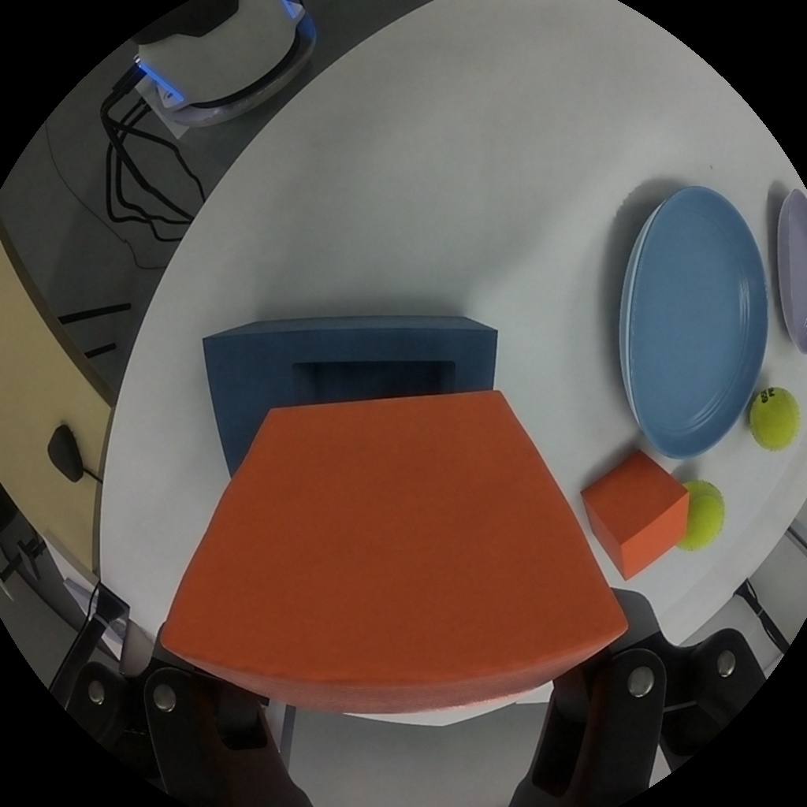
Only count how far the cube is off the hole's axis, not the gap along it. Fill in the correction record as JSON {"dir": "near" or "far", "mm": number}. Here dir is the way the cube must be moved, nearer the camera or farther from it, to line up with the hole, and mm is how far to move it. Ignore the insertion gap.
{"dir": "far", "mm": 1}

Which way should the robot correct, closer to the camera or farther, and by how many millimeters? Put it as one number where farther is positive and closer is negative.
+1 mm

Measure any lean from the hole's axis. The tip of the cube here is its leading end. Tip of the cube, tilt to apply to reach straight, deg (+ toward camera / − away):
-10°

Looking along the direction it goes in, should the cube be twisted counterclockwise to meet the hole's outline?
No.

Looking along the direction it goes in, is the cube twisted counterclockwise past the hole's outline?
Yes.

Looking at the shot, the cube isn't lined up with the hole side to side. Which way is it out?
Right

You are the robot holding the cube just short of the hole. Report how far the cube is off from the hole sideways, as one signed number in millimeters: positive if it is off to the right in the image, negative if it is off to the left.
+7 mm

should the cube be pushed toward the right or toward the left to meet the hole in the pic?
toward the left
